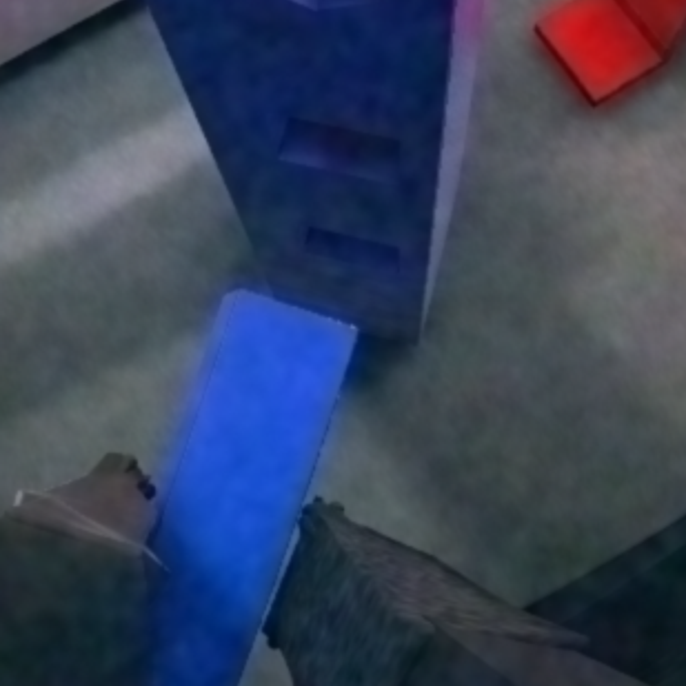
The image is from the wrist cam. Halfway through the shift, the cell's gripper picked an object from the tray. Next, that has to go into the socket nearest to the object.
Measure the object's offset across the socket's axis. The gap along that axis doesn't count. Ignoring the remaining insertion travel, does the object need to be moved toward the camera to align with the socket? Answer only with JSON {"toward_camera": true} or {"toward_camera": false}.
{"toward_camera": false}

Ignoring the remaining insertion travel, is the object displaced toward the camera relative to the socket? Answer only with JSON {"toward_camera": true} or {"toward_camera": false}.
{"toward_camera": true}

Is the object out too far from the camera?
No

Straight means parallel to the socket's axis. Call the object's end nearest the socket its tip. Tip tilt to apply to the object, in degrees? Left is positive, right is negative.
+2°

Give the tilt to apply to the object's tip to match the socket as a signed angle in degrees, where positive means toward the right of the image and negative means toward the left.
-2°

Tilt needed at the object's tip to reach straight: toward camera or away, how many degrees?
Away, 6°

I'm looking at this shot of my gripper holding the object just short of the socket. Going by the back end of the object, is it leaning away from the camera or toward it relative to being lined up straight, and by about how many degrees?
Away from the camera, 6°

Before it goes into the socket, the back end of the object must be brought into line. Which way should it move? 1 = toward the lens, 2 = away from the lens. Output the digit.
1
